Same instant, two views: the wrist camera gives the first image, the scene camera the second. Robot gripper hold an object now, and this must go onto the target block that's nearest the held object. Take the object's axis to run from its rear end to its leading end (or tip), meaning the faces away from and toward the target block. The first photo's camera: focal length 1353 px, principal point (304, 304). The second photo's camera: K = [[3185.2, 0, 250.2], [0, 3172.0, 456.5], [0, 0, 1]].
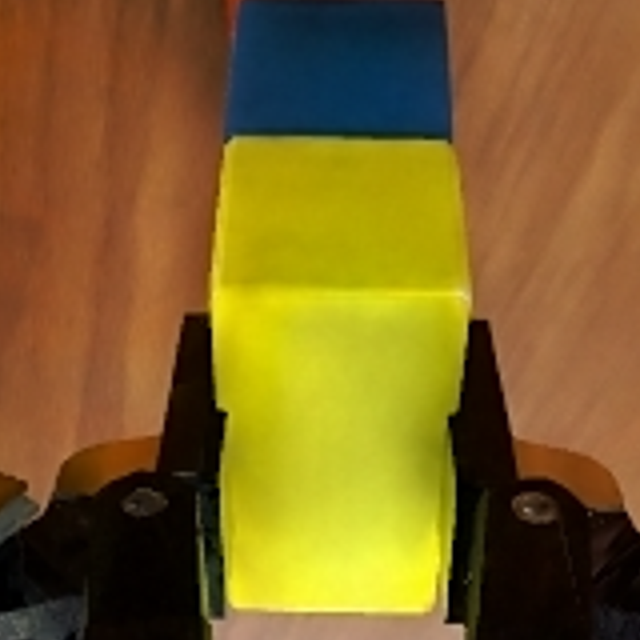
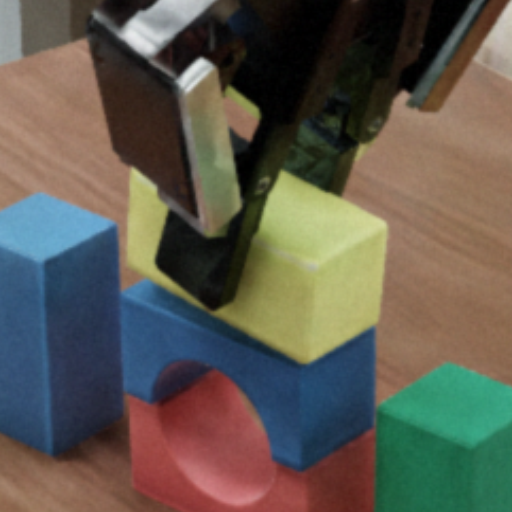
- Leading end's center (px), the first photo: (335, 310)
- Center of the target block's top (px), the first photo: (334, 297)
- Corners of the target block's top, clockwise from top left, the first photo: (219, 133), (456, 137), (425, 426), (238, 422)
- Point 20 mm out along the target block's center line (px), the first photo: (333, 410)
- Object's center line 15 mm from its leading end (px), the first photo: (334, 389)
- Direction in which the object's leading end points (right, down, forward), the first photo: [0.02, -0.68, 0.73]
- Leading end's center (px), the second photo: (251, 295)
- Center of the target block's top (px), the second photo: (246, 307)
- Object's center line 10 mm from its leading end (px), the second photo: (253, 261)
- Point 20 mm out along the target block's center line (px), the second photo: (245, 236)
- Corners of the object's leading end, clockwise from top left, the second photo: (122, 268), (201, 227), (381, 323), (304, 368)
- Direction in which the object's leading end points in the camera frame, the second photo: [-0.06, 0.81, 0.59]
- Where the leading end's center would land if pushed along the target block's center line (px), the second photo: (251, 310)
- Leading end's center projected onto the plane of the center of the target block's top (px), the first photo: (335, 288)

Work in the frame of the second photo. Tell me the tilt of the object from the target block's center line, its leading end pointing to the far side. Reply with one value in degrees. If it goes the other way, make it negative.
3.9

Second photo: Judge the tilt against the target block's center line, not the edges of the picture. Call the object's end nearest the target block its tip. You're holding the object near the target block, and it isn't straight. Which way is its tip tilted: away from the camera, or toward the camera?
away

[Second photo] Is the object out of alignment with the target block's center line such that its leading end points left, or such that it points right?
Left

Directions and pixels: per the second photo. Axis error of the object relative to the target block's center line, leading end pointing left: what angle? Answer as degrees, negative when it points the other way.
4.2

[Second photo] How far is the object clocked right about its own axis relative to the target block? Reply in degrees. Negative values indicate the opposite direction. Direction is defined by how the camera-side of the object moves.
-0.4

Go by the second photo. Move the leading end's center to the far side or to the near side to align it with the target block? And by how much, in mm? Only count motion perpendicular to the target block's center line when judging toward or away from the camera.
1.3 mm to the far side

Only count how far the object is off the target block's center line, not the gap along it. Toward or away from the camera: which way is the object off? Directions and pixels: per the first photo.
Toward the camera

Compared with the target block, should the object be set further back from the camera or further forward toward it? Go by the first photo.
Further back

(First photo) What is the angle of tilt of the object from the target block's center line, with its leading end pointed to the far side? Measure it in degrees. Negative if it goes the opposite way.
5.8
